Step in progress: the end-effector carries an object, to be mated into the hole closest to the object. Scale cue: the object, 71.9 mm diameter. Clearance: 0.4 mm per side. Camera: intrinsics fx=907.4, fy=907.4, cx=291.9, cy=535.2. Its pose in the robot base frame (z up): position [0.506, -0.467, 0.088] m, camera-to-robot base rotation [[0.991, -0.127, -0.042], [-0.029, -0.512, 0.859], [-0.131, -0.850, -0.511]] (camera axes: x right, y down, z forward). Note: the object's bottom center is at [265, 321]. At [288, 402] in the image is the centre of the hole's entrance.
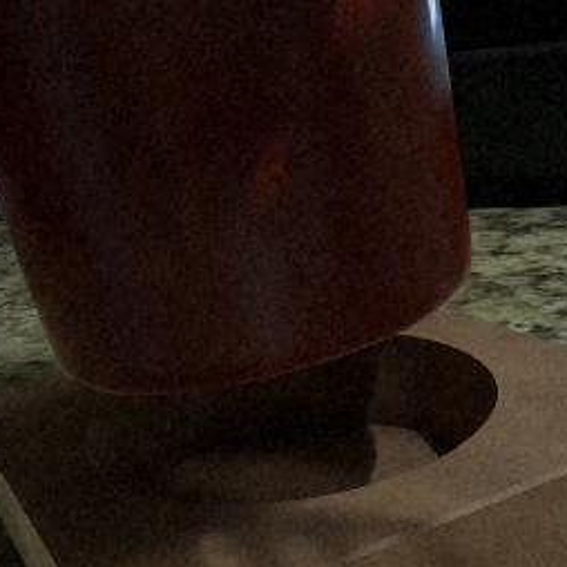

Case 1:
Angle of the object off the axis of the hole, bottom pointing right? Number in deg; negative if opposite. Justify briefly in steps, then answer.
Bottom at [265, 321]
30 mm back along its center line: [220, 136]
If it were straight, that would be at [237, 133]
The difference has a component of 18.1 px left
At about 6.39 px/mm, that's 18.1 / 6.39 = 2.8 mm
Its top leans asin(2.8 / 30) = 5° that way, so its bottom points right
So: +5
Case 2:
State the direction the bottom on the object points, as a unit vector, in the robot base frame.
[0.10, -0.05, -0.99]
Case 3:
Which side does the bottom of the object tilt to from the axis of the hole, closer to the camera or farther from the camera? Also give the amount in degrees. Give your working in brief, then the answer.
If it were straight, the object would be seen about 73° from end-on
It's seen about 76° from end-on
Its top leans 76 - 73 = 3° farther from the camera, so its bottom points closer to the camera
So: 3° closer
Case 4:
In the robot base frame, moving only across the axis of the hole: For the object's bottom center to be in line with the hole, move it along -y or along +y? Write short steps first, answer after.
Move right ≈ 1.8 mm, along [1.00, 0.04, 0.00]
Move farther from the camera ≈ -2.8 mm, along [-0.04, 1.00, 0.00]
y: 1.8 × 0.04 + -2.8 × 1.0 = -2.7 mm
So: -y
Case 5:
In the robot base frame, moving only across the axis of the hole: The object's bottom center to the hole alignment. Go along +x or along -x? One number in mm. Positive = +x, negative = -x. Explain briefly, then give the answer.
Move right ≈ 1.8 mm, along [1.00, 0.04, 0.00]
Move farther from the camera ≈ -2.8 mm, along [-0.04, 1.00, 0.00]
x: 1.8 × 1.0 + -2.8 × -0.04 = 1.9 mm
So: +1.9
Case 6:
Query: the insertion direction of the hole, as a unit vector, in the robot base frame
[0.00, 0.00, -1.00]
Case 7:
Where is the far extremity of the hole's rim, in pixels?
[277, 337]
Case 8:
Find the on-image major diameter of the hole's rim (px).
416
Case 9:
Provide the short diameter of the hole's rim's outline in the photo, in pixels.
163
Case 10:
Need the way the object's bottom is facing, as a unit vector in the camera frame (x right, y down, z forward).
[0.23, 0.86, 0.46]
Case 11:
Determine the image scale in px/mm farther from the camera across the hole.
2.2
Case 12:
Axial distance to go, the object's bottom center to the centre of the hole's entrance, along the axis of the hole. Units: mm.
14.4 mm
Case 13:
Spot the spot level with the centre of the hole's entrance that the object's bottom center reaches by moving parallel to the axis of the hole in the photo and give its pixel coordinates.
[277, 398]
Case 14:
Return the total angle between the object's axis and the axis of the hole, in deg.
6
